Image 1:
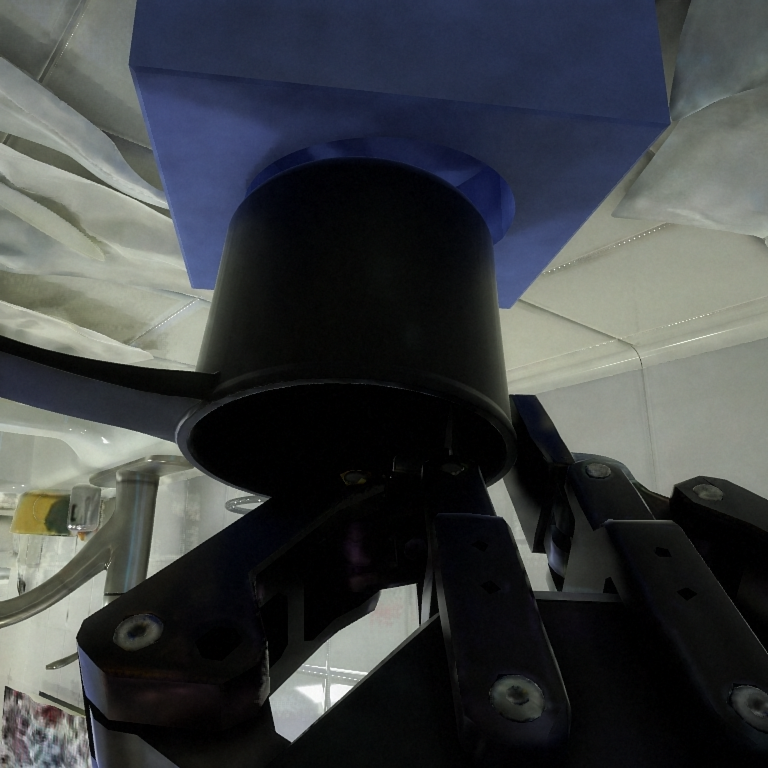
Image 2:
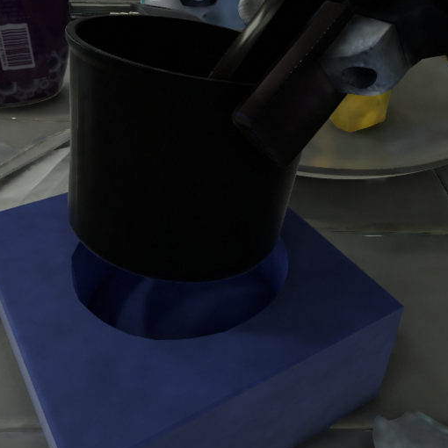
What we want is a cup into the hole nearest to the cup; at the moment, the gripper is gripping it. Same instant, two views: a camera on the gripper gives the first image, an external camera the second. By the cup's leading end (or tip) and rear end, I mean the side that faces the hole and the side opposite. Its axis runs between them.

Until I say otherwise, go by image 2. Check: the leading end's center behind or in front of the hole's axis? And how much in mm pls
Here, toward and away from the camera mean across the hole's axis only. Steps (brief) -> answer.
Image 2: leading end at [173, 226], hole at [180, 255]
Image 1: leading end at [359, 247], hole at [379, 220]
Let g be the gap along the axis, d the offset away from image 2's camera, and s the offset to the right in image 2
s ≈ -2.0 mm
In image 2 it looks 10.0 mm out along the axis: 0.75 g + 0.66 d = 10.0
In image 1 it looks 7.2 mm out along the axis: 0.87 g - 0.27 d - 0.41 s = 7.2
Solving: g = 8.9 mm, d = 5.0 mm
Final answer: 5.0 mm behind

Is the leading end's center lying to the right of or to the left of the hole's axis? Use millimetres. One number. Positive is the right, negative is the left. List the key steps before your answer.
Leading end at [173, 226], hole at [180, 255]
Gap along the axis ≈ 8.9 mm
Pushed straight in, it lands at [174, 246]
Its miss has a component of 5.9 px to the left
Scale that way ≈ 2.91 px/mm
Offset = 5.9 / 2.91 = 2.0 mm
Final answer: -2.0

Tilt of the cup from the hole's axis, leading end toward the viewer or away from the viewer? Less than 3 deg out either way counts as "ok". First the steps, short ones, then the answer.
If it were straight, the cup would be seen about 52° from end-on
It's seen about 60° from end-on
Its rear end leans 60 - 52 = 8° away from the viewer, so its leading end points toward the viewer
Final answer: Toward

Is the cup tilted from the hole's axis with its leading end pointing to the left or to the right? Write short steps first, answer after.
Leading end at [173, 226]
50 mm back along its center line: [196, 85]
If it were straight, that would be at [166, 90]
The difference has a component of 30.6 px to the right
At about 3.41 px/mm, that's 30.6 / 3.41 = 9.0 mm
Its rear end leans asin(9.0 / 50) = 10° that way, so its leading end points to the left
Final answer: Left

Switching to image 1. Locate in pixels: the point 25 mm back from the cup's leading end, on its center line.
[357, 324]

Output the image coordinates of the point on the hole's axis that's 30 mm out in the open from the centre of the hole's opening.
[379, 322]

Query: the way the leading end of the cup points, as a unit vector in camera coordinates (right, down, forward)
[0.01, -0.88, 0.48]

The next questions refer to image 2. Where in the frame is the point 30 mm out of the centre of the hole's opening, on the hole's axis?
[177, 183]

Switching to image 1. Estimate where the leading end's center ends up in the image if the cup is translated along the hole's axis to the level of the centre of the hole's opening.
[360, 218]
